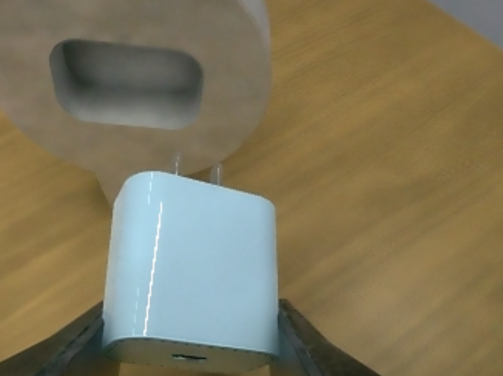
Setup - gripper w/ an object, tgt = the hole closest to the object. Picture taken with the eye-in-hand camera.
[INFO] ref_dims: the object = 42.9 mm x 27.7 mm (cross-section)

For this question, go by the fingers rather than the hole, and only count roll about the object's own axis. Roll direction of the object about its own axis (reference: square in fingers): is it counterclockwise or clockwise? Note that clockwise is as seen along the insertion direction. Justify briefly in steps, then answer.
Across its leading end, its midline runs from (173, 154) to (218, 166)
Square in the fingers, that would run from (172, 160) to (220, 160)
So it's rolled about 24° clockwise
Final answer: Clockwise
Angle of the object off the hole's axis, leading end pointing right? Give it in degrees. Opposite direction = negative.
-1
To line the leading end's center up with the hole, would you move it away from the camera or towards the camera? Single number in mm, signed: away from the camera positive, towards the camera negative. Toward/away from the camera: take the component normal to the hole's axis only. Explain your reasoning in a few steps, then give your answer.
Leading end at (196, 160), hole at (128, 88)
Gap along the axis ≈ 31.6 mm
Pushed straight in, it lands at (200, 85)
Its miss has a component of 12.7 px towards the camera
Scale that way ≈ 2.47 px/mm
Offset = 12.7 / 2.47 = 5.1 mm
Final answer: 5.1
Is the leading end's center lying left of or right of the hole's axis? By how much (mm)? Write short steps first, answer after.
Leading end at (196, 160), hole at (128, 88)
Gap along the axis ≈ 31.6 mm
Pushed straight in, it lands at (200, 85)
Its miss has a component of 71.3 px right
Scale that way ≈ 3.12 px/mm
Offset = 71.3 / 3.12 = 22.9 mm
Final answer: Right, 22.9 mm
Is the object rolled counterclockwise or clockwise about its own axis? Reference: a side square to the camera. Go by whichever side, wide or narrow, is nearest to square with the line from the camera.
Clockwise
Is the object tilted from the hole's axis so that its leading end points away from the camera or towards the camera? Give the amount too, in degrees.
Towards, 7 deg
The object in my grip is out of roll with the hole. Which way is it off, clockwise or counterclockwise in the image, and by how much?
Clockwise, by 18°.
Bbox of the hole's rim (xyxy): [49, 38, 203, 129]
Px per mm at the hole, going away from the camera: 2.4
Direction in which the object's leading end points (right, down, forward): [0.02, -0.92, 0.38]
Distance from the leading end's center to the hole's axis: 23.4 mm
